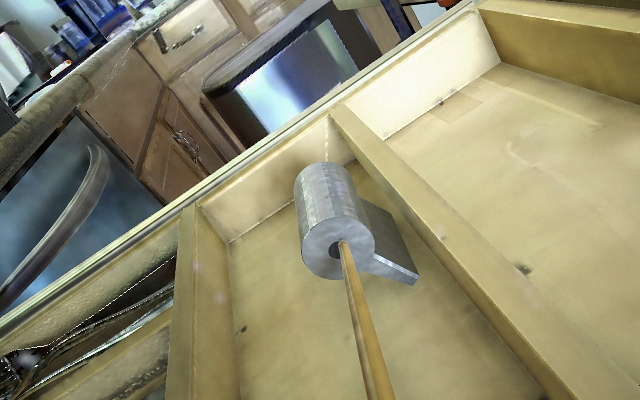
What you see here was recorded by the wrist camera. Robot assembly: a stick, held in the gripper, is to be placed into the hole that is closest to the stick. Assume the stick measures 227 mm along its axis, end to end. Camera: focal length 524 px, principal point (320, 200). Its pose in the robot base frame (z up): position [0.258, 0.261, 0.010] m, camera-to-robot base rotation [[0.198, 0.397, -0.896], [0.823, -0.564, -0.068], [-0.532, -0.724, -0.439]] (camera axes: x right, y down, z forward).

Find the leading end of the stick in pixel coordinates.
(342, 243)
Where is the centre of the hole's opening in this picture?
(338, 250)
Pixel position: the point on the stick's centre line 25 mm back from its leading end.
(353, 288)
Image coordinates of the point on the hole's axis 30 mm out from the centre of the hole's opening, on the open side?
(351, 305)
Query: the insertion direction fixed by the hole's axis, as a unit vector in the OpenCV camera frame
[-0.10, -0.46, 0.88]
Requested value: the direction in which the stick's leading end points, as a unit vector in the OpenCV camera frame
[-0.09, -0.45, 0.89]
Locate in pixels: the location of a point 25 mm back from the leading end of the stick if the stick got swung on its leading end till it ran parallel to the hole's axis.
(354, 289)
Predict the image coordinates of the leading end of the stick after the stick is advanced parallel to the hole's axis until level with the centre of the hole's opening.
(341, 239)
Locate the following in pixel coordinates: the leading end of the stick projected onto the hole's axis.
(339, 254)
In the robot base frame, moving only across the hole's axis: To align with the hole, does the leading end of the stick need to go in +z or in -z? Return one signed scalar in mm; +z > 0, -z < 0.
-2.9
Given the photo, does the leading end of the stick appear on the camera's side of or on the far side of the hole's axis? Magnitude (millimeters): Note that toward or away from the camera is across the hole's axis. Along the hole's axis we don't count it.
3.8 mm to the camera's side
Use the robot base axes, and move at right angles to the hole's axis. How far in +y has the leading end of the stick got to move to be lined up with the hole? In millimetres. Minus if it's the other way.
-3.1
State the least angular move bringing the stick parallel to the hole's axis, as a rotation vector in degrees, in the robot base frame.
[0, 1, 0]
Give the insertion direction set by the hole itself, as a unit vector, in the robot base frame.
[-0.99, 0.12, 0.00]
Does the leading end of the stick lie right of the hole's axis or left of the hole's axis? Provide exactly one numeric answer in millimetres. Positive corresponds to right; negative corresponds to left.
+2.0
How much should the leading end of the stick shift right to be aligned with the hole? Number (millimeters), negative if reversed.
-2.0
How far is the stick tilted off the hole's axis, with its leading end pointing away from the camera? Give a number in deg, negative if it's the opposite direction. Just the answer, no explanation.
+1
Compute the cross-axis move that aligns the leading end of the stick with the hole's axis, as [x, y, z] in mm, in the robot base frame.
[-0.4, -3.1, -2.9]
